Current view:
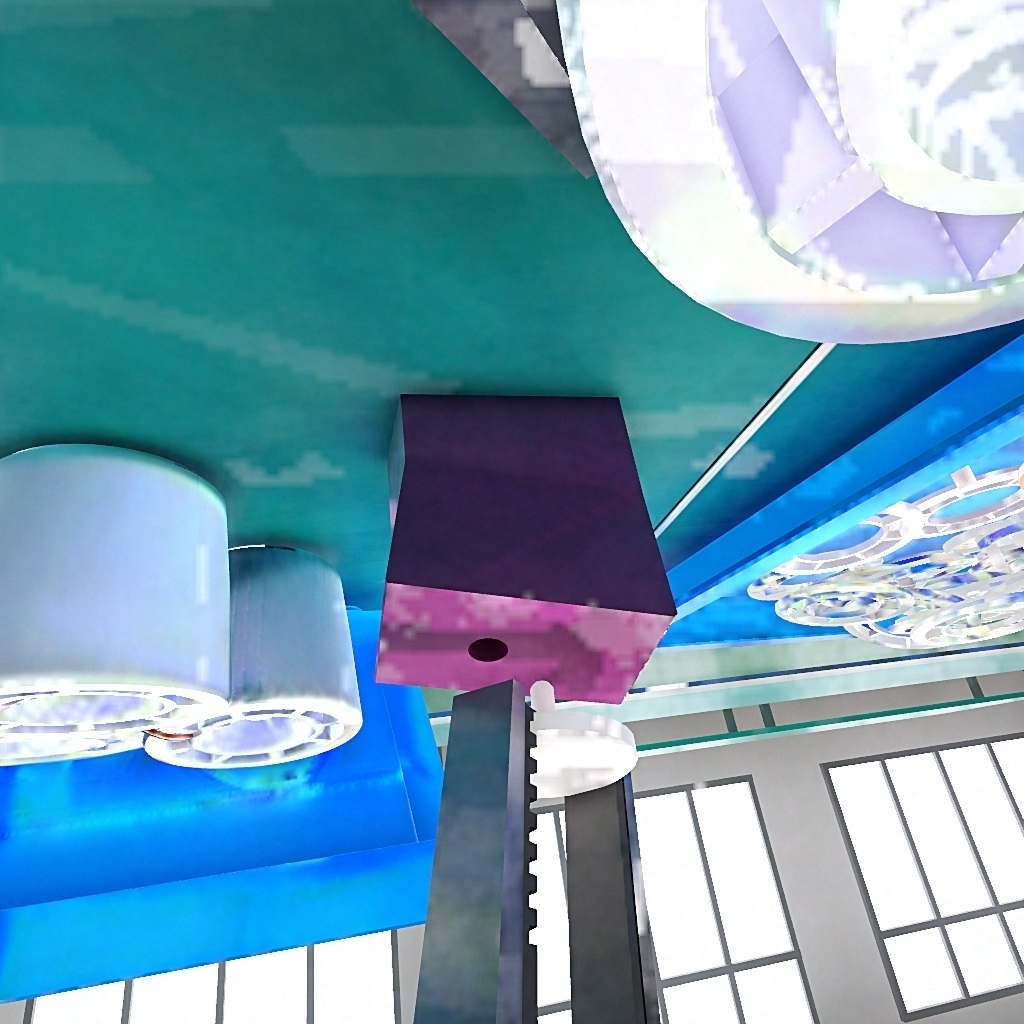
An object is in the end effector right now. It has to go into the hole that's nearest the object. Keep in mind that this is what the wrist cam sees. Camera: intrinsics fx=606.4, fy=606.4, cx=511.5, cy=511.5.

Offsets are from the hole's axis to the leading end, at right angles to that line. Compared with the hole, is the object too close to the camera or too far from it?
Too far
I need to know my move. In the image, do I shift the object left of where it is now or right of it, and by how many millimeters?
Left of it, 10.1 mm
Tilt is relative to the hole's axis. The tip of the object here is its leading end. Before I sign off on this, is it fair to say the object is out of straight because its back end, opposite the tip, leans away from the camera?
Yes
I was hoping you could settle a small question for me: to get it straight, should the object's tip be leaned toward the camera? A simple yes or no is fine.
No
